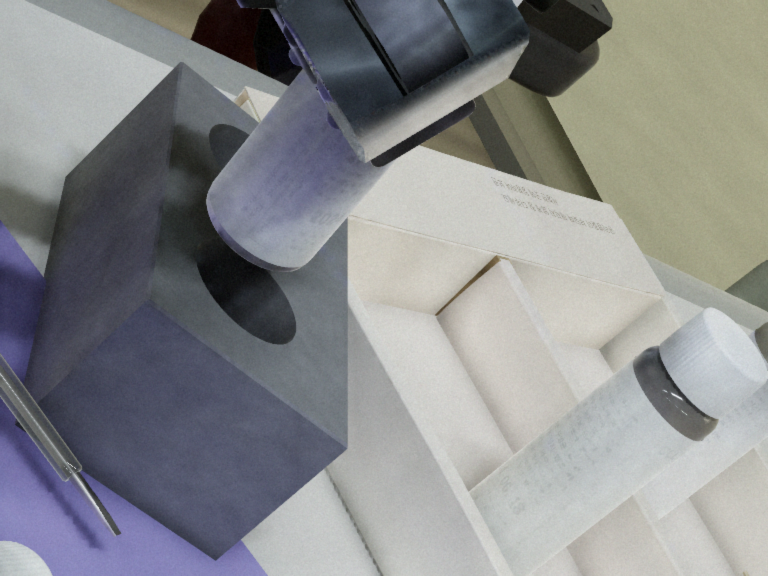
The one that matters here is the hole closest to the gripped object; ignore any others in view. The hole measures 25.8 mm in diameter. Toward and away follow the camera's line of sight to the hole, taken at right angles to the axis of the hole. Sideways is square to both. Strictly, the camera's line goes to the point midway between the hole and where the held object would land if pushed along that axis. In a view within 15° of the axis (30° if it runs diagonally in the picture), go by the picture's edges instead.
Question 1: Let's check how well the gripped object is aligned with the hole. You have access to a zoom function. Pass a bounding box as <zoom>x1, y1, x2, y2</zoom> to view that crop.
<zoom>70, 60, 400, 390</zoom>
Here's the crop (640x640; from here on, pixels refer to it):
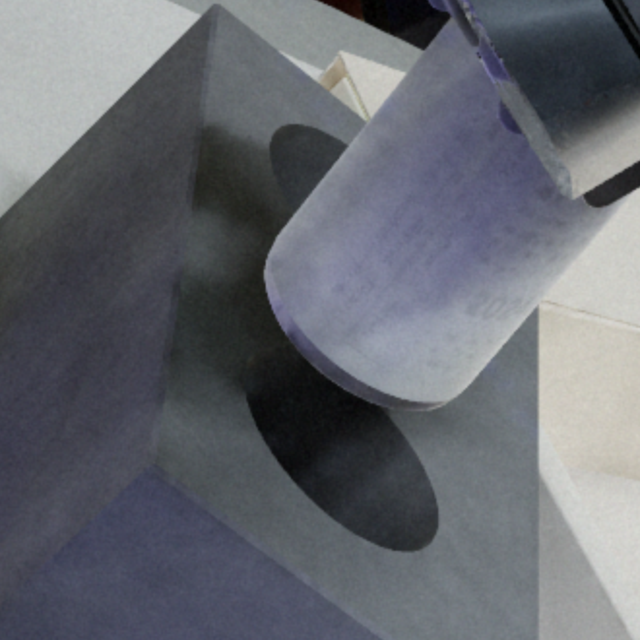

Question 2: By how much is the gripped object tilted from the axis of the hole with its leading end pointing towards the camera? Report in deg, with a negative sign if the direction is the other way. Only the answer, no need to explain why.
-9

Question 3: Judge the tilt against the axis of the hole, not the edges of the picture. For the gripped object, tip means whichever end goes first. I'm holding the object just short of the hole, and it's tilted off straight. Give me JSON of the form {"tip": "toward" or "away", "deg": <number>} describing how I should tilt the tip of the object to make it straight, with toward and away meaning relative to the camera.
{"tip": "toward", "deg": 9}

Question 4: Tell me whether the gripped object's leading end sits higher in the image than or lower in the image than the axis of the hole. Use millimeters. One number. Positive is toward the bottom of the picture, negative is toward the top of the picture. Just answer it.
-7.6

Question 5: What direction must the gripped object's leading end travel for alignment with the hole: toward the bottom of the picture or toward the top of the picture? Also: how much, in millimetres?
Down, 7.6 mm

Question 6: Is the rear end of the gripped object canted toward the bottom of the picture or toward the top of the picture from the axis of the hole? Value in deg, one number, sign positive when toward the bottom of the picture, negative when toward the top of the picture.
-6
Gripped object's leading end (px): [358, 328]
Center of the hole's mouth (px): [342, 448]
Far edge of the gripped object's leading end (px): [404, 284]
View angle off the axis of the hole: 64 deg
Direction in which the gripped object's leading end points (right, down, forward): [-0.57, 0.63, 0.53]
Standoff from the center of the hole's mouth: 9.1 mm
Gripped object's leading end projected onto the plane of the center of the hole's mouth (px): [298, 384]
